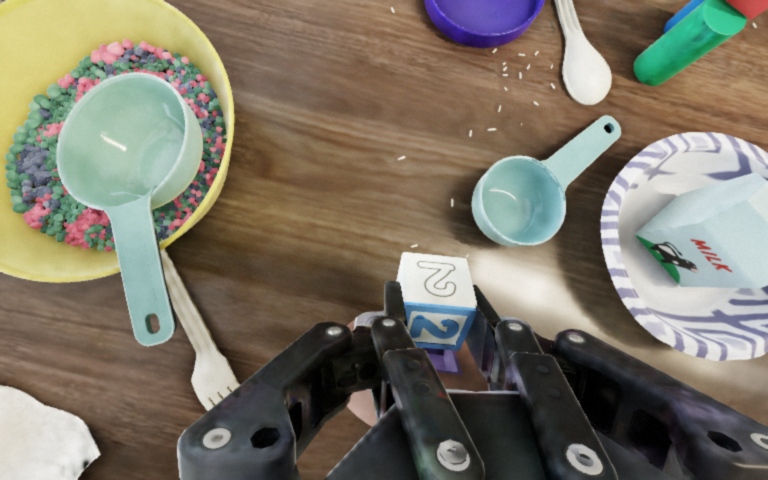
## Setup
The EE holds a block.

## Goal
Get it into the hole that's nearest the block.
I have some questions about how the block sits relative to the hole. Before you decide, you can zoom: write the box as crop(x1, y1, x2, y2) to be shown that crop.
crop(350, 240, 510, 400)
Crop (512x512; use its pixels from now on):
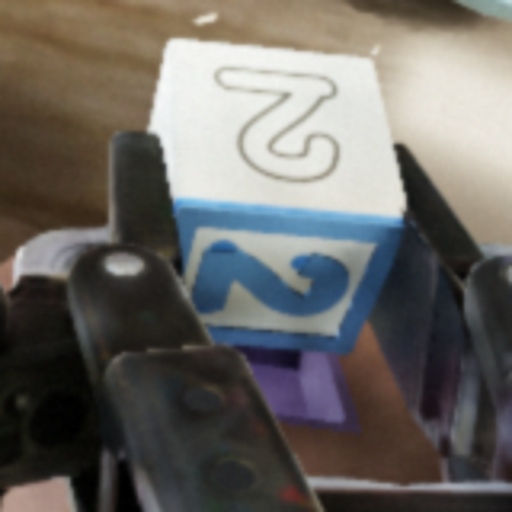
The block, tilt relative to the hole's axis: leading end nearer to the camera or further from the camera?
Further
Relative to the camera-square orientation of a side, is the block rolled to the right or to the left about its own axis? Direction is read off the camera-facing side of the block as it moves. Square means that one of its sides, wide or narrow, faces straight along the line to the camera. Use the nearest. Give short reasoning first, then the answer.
Across its leading end, its midline runs from (140, 250) to (336, 266)
Square to the camera, that would run from (144, 226) to (336, 292)
So it's rolled about 18° to the right
So: Right
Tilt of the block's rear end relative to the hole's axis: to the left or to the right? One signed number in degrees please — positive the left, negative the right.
-4
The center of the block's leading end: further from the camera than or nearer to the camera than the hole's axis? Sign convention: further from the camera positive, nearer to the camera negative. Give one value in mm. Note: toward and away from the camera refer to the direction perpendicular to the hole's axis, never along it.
+0.1
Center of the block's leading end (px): (239, 258)
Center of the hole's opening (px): (225, 344)
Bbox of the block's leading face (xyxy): [138, 171, 352, 357]
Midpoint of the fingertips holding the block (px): (252, 203)
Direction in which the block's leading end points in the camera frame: [-0.12, 0.76, 0.64]
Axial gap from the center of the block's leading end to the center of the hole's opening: 14.6 mm
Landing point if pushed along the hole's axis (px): (222, 343)
